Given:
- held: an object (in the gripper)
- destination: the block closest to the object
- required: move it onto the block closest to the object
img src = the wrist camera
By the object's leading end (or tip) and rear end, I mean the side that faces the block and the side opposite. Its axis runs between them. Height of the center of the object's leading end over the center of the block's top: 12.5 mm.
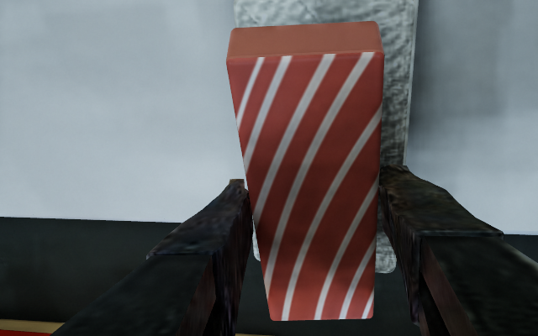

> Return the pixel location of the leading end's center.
x=313, y=179
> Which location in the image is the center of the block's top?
x=321, y=150
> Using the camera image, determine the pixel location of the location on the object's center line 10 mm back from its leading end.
x=314, y=213
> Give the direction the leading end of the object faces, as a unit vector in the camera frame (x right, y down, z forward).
[0.03, -0.68, 0.73]
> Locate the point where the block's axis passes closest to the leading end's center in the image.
x=313, y=179
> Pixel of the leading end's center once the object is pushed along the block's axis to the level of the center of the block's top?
x=321, y=150
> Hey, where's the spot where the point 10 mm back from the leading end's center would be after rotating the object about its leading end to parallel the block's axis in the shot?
x=305, y=205
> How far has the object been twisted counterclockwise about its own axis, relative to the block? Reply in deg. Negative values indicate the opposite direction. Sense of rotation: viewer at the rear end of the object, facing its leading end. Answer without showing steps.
1
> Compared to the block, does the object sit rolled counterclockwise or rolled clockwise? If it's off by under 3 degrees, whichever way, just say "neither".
neither
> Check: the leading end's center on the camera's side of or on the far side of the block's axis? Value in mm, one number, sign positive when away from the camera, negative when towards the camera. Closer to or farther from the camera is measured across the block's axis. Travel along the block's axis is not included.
0.0
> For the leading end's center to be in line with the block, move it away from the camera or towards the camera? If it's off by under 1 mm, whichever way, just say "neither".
neither
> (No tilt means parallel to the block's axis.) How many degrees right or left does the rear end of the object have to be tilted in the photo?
12° left.
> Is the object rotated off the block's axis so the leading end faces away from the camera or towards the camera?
Towards
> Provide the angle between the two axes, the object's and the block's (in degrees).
15 degrees
